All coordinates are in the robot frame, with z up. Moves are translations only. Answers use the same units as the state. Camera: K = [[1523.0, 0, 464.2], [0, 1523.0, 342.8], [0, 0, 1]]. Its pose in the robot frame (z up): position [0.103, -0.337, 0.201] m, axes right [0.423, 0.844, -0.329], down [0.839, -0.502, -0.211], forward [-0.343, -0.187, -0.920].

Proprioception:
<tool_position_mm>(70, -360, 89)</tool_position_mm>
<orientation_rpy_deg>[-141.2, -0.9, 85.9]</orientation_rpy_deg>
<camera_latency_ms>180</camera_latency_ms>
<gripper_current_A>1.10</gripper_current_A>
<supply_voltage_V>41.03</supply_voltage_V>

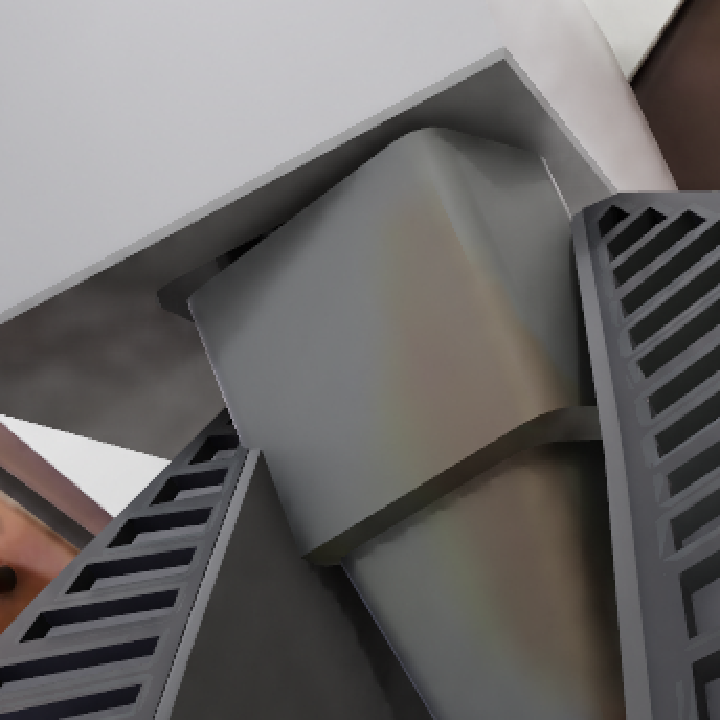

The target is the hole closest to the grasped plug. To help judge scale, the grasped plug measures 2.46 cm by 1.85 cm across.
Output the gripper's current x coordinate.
70 mm
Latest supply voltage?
41.03 V
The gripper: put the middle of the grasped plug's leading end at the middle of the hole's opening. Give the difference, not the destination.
(-1, -3, -4)
